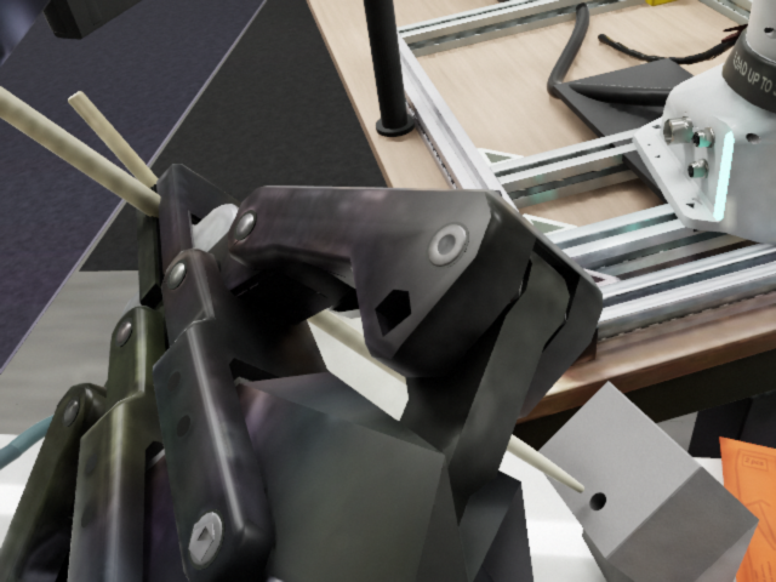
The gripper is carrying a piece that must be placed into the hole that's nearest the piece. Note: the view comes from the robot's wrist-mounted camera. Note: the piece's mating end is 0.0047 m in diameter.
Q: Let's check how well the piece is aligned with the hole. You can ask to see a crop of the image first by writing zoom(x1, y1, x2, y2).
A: zoom(510, 420, 640, 550)
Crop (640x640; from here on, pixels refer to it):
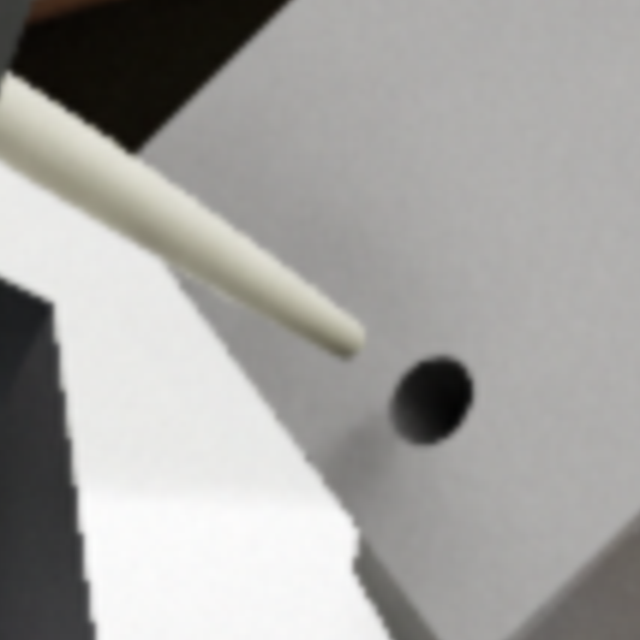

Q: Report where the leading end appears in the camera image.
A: [350, 343]

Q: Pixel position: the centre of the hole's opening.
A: [431, 400]

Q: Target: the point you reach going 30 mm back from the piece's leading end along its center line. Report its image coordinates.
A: [87, 168]

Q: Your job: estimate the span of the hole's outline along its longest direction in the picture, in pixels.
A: 96 px

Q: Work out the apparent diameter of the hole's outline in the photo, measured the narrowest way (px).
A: 75 px

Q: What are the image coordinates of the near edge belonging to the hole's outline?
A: [461, 424]

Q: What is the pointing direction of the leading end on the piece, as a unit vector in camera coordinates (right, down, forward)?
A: [0.70, 0.52, 0.49]

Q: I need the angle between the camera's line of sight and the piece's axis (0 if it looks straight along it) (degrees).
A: 39°

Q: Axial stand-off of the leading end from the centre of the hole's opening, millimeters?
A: 5.1 mm

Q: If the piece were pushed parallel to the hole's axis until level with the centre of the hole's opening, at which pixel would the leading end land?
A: [394, 377]

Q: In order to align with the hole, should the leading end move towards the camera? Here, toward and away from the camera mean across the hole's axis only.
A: yes

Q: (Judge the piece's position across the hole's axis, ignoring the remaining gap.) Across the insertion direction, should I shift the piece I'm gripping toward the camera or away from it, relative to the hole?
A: I should shift it toward the camera.

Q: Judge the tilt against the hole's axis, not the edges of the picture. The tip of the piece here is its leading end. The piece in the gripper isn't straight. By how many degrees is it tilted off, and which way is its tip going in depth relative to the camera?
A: 6°, tip away from the camera

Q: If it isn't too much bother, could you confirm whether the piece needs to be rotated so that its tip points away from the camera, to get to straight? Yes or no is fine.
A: No

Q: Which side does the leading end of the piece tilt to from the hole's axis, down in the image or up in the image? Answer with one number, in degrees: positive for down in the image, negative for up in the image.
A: -3

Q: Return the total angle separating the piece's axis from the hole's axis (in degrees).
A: 7°
